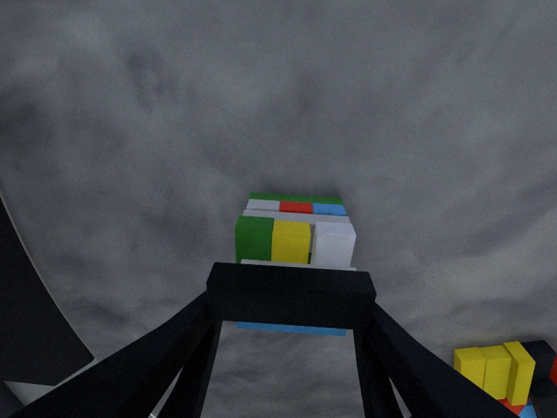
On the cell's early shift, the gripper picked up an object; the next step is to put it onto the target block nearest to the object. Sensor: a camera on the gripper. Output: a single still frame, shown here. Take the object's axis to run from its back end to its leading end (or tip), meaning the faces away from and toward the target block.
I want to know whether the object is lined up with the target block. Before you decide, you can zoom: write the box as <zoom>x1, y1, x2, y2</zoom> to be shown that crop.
<zoom>140, 130, 380, 370</zoom>
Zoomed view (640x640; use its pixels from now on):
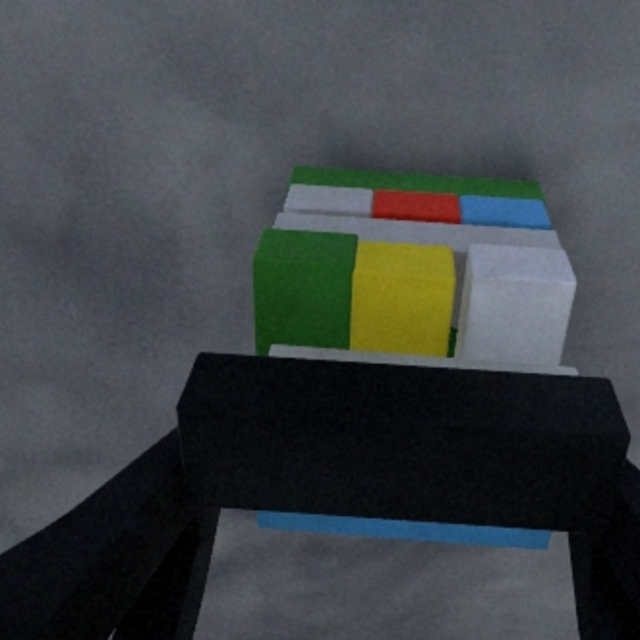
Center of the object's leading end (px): [399, 412]
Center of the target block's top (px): [401, 315]
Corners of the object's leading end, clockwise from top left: [197, 349], [611, 375], [587, 471], [206, 445]
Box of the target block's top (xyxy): [347, 269, 458, 357]
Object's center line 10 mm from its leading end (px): [397, 473]
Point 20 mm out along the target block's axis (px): [400, 401]
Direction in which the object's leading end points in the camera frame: [0.05, -0.46, 0.89]
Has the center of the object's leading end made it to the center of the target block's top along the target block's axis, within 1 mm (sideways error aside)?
No
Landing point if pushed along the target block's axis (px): [401, 299]
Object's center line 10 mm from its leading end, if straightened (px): [398, 473]
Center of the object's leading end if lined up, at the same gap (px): [399, 429]
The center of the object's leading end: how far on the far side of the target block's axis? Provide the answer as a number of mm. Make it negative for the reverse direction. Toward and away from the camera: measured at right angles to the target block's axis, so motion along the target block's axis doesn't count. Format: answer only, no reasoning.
-3
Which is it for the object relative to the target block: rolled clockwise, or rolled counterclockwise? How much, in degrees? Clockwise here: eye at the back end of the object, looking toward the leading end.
1° counterclockwise
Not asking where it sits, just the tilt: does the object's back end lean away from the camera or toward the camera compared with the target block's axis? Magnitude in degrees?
0°
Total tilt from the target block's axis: 0°
